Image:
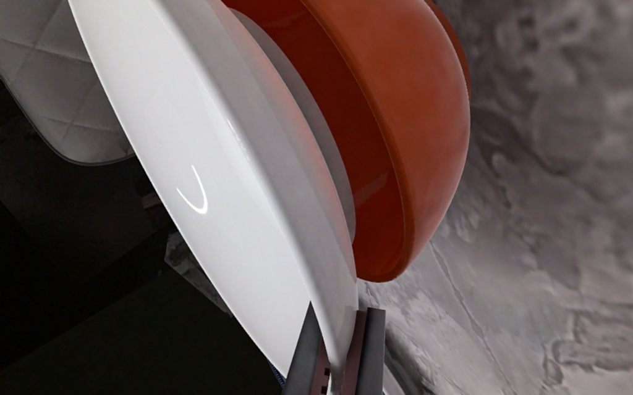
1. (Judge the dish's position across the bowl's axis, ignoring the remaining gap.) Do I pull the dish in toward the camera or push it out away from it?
Pull it in toward the camera, 4.9 mm.
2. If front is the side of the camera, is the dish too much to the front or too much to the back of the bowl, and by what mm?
Too much to the back, 4.9 mm.
